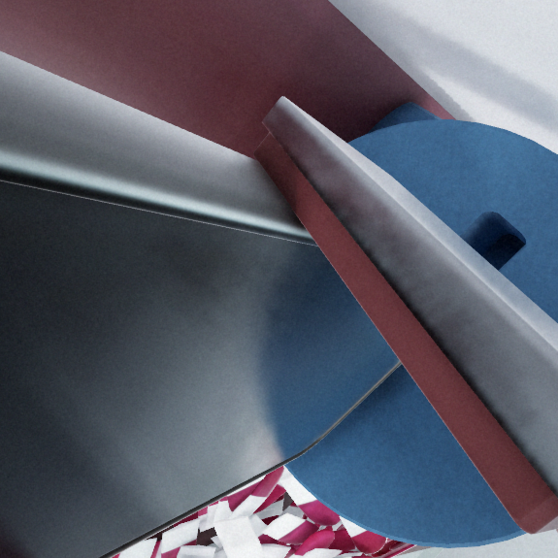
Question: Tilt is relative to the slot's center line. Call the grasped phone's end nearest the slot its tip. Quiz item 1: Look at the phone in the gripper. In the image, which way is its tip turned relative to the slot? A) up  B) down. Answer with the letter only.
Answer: A
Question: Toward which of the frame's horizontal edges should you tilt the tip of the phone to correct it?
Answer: Toward the bottom edge
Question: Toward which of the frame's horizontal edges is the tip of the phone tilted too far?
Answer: Toward the top edge
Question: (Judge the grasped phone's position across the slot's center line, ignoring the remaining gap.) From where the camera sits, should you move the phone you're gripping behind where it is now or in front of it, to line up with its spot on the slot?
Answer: In front
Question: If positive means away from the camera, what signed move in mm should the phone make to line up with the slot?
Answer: -7.4 mm
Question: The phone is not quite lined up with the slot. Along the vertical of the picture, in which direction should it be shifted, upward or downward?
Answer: Upward
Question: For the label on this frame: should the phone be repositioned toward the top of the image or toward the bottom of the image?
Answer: Top
